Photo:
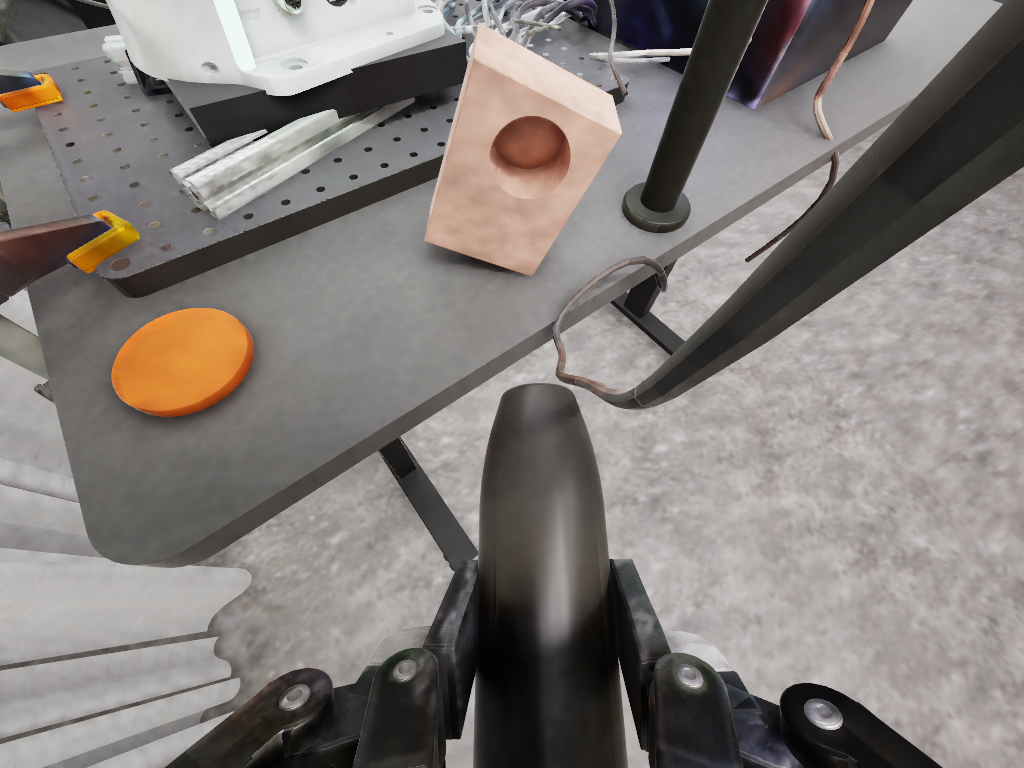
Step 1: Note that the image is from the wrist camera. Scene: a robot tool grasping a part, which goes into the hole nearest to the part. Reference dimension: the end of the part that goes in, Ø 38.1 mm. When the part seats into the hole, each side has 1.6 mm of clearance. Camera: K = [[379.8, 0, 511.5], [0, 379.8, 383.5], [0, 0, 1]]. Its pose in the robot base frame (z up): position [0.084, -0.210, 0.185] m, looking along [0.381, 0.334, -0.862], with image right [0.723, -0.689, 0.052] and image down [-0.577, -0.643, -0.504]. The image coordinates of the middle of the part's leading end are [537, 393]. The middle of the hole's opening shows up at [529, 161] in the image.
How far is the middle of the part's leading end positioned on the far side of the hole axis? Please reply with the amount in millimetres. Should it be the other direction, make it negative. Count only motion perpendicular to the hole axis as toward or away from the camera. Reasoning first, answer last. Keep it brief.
Leading end at [537, 393], hole at [529, 161]
Gap along the axis ≈ 129.4 mm
Pushed straight in, it lands at [531, 176]
Its miss has a component of 15.1 px farther from the camera
Scale that way ≈ 1.93 px/mm
Offset = 15.1 / 1.93 = 7.8 mm
Answer: 7.8

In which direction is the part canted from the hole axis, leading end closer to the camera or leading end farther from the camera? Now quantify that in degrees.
closer, 10°

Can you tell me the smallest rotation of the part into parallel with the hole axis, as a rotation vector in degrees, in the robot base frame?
[-7, 7, -1]

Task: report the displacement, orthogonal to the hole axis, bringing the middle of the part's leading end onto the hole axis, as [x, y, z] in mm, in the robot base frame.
[-1.1, 1.1, 7.7]

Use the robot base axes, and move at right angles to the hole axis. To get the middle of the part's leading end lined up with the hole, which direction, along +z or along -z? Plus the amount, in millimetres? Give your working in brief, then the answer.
Move right ≈ -0.6 mm, along [0.71, -0.69, 0.12]
Move farther from the camera ≈ -7.8 mm, along [0.09, -0.08, -0.99]
z: -0.6 × 0.12 + -7.8 × -0.99 = 7.6 mm
Answer: +z, 7.6 mm

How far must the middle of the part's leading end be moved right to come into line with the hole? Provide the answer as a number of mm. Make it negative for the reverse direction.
-0.6

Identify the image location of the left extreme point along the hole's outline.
[489, 163]

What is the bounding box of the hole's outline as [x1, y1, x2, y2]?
[489, 115, 570, 198]

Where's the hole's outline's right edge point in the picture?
[571, 158]

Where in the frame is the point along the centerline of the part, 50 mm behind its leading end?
[541, 548]

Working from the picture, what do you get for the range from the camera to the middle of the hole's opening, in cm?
22.2 cm

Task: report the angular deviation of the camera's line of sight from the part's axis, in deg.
71°

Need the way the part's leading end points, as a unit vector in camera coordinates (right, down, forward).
[0.00, -0.93, 0.36]

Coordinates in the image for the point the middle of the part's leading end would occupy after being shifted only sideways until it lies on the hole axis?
[535, 381]

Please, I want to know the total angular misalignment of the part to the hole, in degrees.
10°
